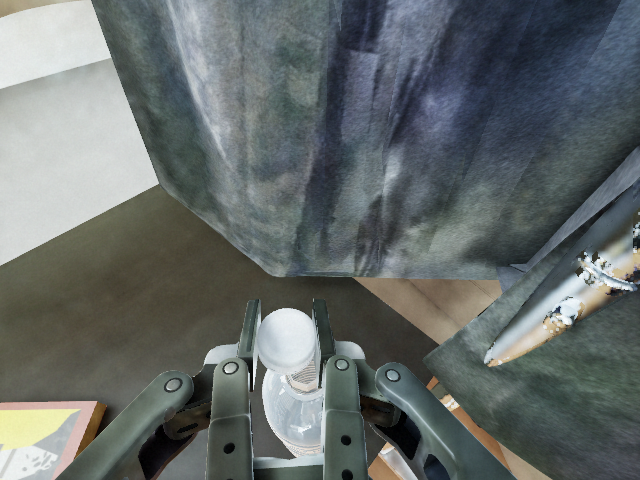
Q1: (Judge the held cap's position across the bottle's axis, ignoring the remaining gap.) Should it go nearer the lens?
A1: Yes
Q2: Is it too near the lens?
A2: No
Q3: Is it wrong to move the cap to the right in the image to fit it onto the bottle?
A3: No
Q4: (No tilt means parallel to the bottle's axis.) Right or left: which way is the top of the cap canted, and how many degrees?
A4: Right, 7 degrees
